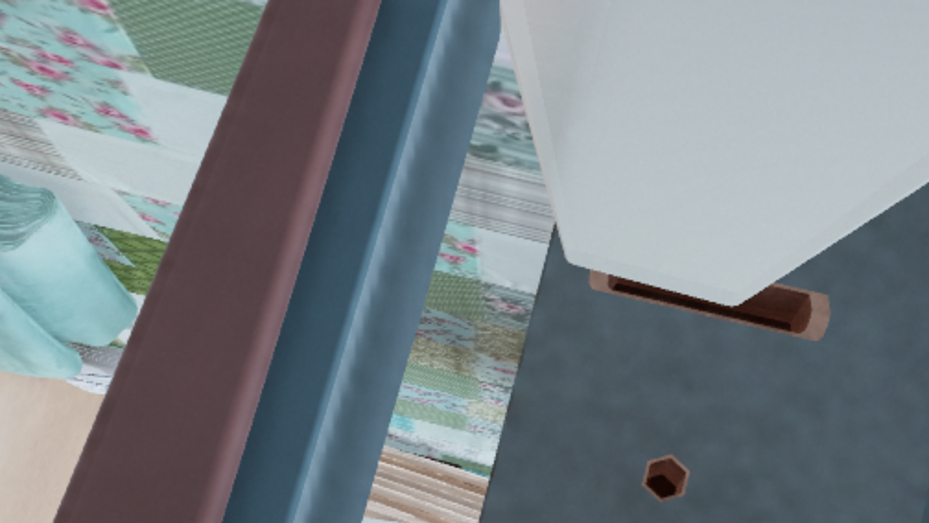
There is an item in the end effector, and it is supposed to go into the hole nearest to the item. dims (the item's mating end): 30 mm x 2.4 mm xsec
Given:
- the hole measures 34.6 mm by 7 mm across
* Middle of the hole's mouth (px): (709, 292)
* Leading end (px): (652, 278)
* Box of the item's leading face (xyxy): [568, 249, 737, 307]
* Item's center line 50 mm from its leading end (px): (666, 247)
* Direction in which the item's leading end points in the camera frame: [0.06, 0.00, 1.00]
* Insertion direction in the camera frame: [0.04, 0.17, 0.98]
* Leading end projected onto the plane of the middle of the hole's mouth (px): (651, 283)
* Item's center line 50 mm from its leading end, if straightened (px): (673, 185)

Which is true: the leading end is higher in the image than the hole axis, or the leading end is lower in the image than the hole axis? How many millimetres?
Higher, 1.6 mm

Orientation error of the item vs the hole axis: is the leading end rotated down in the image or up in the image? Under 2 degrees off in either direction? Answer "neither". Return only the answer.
Up

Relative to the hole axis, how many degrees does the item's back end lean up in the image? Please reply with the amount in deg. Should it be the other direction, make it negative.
-10

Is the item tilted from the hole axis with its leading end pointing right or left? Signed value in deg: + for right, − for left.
1

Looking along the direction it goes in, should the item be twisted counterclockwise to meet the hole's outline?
Yes.

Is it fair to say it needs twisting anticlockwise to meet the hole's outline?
Yes

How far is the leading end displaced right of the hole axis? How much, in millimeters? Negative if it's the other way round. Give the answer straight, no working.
-9.7

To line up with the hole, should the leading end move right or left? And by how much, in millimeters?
Right, 9.7 mm

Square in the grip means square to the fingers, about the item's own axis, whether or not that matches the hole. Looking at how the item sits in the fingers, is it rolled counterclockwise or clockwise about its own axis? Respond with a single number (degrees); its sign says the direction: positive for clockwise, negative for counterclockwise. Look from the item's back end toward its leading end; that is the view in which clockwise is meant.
1
